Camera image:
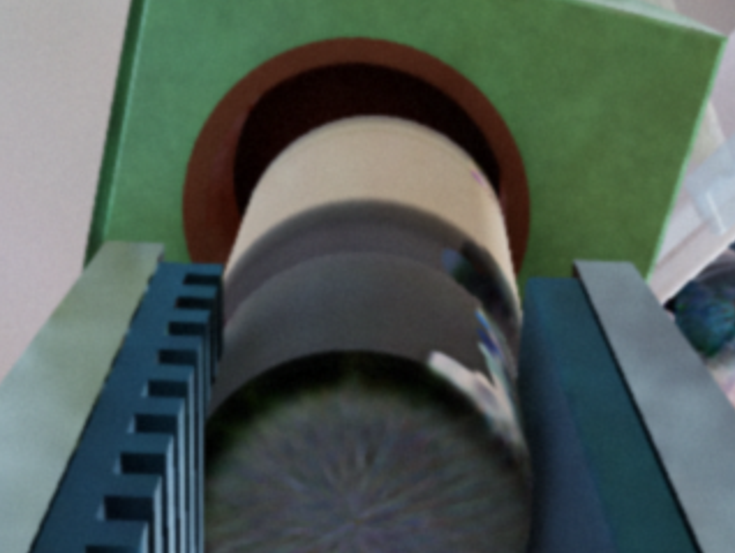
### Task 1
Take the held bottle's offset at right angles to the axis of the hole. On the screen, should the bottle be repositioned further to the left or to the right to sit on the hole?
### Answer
It should be repositioned further to the left.
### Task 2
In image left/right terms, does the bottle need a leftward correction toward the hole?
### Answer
Yes
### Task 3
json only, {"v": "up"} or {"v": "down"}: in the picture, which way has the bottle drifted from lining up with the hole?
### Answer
{"v": "down"}
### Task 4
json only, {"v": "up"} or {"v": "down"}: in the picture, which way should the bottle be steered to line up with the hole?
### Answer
{"v": "up"}
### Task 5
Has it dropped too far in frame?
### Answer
Yes
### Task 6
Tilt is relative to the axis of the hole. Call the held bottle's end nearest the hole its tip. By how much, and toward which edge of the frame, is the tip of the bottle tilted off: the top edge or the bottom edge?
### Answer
2° toward the top edge
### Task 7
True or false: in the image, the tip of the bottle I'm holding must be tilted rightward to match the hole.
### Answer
True
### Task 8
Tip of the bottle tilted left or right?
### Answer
Left
